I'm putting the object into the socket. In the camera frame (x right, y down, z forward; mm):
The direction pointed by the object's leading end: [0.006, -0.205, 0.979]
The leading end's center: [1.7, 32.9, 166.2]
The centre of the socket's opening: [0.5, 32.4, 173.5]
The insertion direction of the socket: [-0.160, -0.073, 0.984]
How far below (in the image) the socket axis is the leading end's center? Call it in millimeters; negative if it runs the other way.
-0.1

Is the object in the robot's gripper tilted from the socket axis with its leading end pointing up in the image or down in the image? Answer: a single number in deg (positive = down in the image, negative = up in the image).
-8

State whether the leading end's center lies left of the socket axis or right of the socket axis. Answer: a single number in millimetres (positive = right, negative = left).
0.0

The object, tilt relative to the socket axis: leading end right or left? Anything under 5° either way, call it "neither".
right
